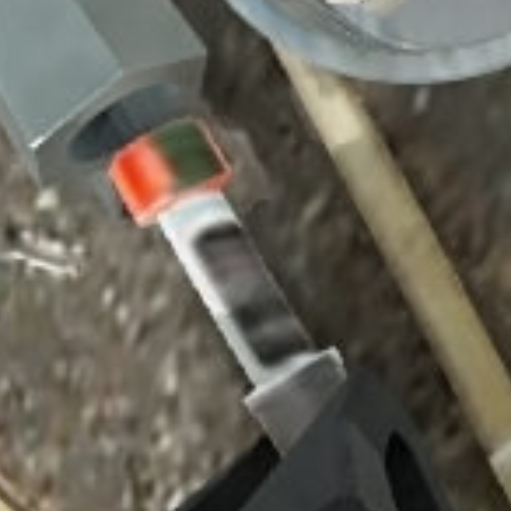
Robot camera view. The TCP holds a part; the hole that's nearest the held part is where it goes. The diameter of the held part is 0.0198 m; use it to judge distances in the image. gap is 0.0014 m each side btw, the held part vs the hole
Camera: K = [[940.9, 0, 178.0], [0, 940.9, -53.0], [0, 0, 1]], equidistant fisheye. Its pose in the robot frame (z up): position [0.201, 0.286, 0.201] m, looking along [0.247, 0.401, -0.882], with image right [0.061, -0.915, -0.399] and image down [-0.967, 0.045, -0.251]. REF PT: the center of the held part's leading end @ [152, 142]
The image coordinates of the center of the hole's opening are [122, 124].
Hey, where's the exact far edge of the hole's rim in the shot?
[134, 140]

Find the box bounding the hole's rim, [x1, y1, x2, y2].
[67, 83, 176, 162]

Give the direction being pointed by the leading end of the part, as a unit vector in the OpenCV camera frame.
[-0.49, -0.78, 0.39]

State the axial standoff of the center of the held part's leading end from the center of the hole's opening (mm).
2.1

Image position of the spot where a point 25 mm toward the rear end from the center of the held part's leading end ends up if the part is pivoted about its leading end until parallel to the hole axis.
[227, 249]

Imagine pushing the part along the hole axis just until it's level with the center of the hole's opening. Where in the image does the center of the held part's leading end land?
[146, 133]

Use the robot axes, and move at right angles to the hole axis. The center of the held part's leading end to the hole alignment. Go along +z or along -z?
+z

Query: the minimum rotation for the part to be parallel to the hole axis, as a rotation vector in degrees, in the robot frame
[-2, 2, 6]

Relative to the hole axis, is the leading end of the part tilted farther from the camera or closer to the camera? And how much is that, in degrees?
5° closer

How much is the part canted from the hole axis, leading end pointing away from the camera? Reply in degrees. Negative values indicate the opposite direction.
-5

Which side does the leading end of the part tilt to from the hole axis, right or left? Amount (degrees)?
4° right

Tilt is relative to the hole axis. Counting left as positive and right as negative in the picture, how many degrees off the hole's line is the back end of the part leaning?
4°

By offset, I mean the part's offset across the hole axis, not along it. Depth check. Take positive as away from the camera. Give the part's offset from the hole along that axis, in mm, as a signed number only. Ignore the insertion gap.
+12.0

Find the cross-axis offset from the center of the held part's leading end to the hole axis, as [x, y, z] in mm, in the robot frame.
[0.8, -1.0, 12.2]

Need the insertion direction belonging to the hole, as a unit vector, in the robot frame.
[0.76, 0.65, 0.00]

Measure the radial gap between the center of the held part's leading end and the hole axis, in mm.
12.3
